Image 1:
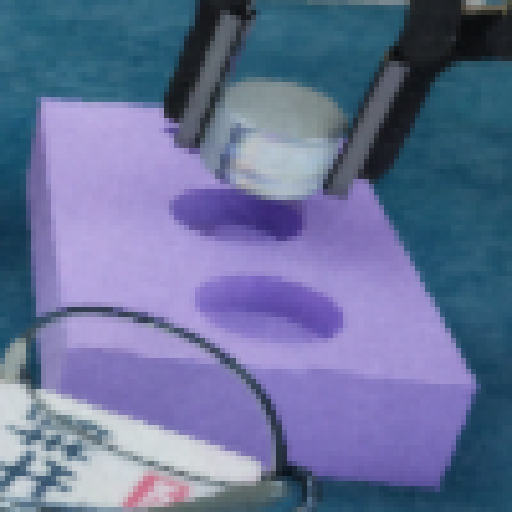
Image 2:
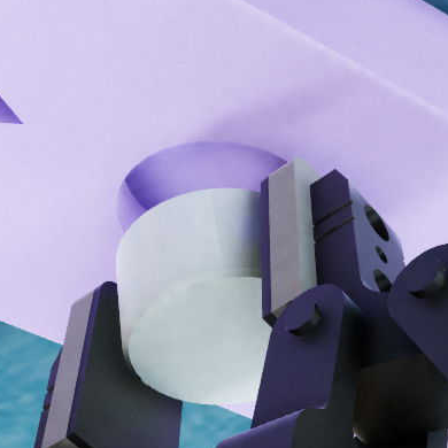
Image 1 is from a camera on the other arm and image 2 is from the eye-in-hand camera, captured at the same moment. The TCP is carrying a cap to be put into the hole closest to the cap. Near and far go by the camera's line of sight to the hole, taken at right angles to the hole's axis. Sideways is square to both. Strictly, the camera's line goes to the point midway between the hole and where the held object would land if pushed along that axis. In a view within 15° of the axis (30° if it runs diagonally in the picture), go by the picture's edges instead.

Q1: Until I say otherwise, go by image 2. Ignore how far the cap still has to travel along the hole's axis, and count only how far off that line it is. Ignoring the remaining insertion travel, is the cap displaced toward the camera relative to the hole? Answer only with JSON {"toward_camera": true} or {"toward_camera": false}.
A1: {"toward_camera": true}

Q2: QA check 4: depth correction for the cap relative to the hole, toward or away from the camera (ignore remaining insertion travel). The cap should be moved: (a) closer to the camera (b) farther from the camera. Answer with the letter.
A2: b

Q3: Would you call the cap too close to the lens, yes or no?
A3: Yes

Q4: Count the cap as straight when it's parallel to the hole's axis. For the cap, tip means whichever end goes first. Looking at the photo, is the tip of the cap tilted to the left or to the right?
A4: To the left.

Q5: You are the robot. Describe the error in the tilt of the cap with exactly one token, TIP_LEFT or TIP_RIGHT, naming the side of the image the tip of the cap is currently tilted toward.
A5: TIP_LEFT
